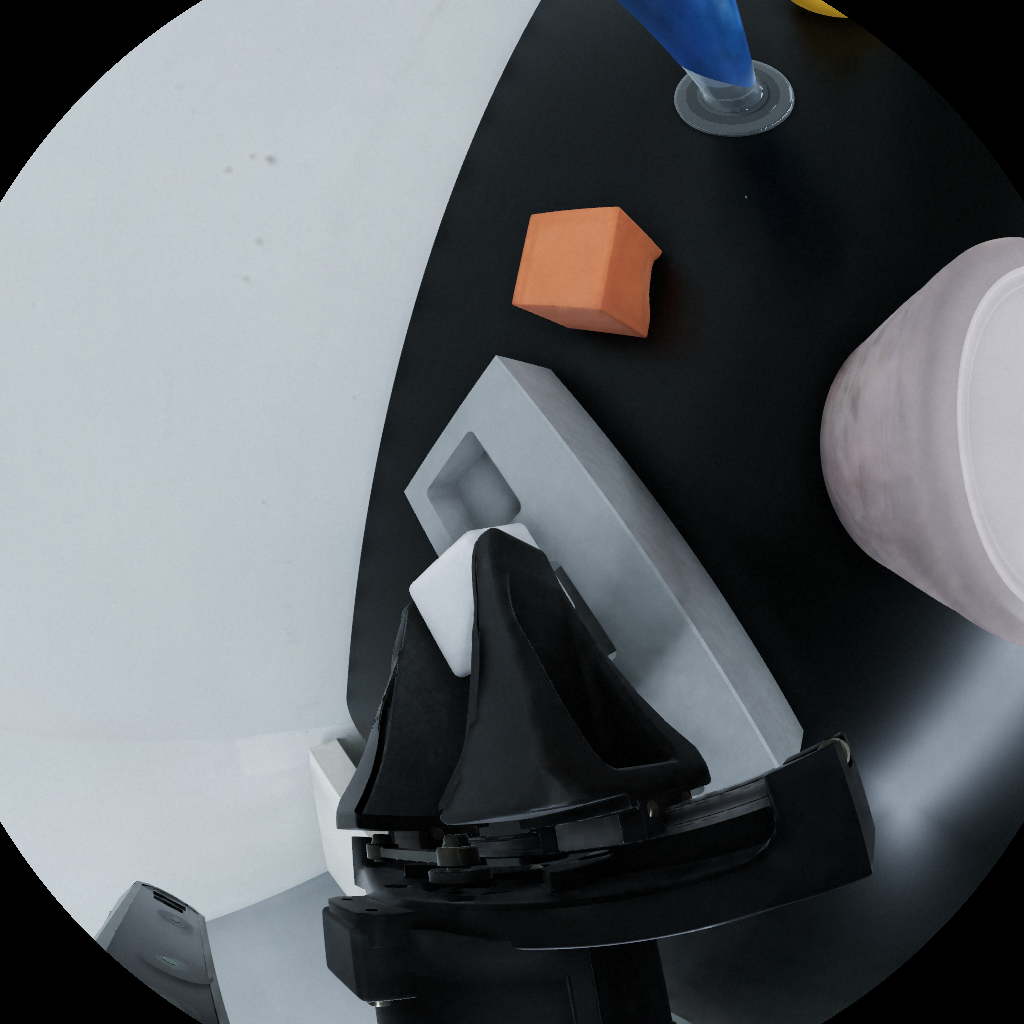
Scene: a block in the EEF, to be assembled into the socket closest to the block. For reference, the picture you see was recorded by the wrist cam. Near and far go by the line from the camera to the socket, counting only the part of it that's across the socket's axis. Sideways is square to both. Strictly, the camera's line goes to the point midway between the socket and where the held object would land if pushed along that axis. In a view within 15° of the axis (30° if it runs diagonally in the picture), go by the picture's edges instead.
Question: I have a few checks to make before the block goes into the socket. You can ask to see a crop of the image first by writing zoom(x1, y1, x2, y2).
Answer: zoom(340, 390, 720, 770)
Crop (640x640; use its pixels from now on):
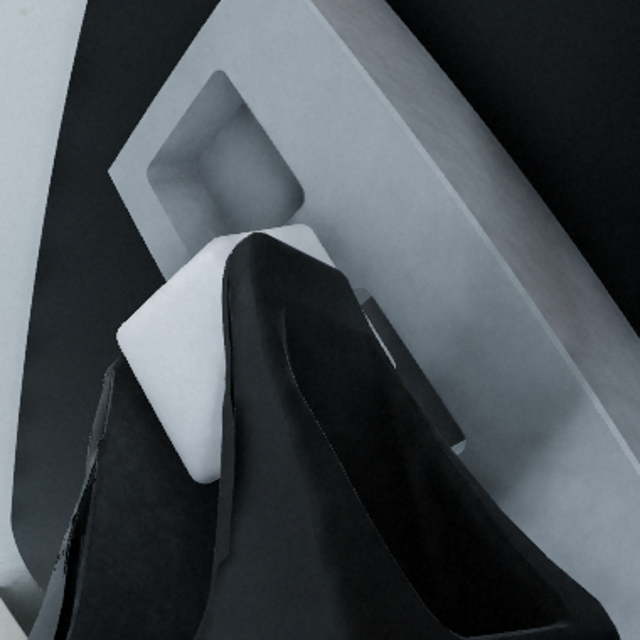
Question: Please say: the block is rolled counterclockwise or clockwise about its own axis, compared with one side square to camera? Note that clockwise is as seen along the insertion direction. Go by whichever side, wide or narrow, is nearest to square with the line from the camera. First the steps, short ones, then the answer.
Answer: Across its leading end, its midline runs from [256, 267] to [340, 408]
Square to the camera, that would run from [268, 260] to [327, 413]
So it's rolled about 12° counterclockwise
Final answer: counterclockwise
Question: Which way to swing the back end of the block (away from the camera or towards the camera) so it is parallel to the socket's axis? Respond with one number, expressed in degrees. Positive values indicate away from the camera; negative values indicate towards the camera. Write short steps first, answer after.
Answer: If it were straight, the block would be seen about 44° from end-on
It's seen about 37° from end-on
Its back end leans 44 - 37 = 7° towards the camera, so its leading end points away from the camera
Final answer: 7
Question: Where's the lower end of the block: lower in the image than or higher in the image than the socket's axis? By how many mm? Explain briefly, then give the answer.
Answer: Leading end at [298, 337], socket at [353, 406]
Gap along the axis ≈ 7.5 mm
Pushed straight in, it lands at [322, 327]
Its miss has a component of 85.3 px up in the image
Scale that way ≈ 4.97 px/mm
Offset = 85.3 / 4.97 = 17.2 mm
Final answer: higher, 17.2 mm
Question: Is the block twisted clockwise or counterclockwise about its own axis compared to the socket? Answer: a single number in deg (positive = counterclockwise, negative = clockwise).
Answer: -2
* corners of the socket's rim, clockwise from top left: [256, 370], [363, 280], [471, 446], [343, 513]
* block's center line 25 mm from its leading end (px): [211, 369]
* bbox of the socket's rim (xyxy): [256, 280, 471, 513]
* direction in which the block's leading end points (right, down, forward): [0.58, -0.06, 0.81]
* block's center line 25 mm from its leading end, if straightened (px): [201, 373]
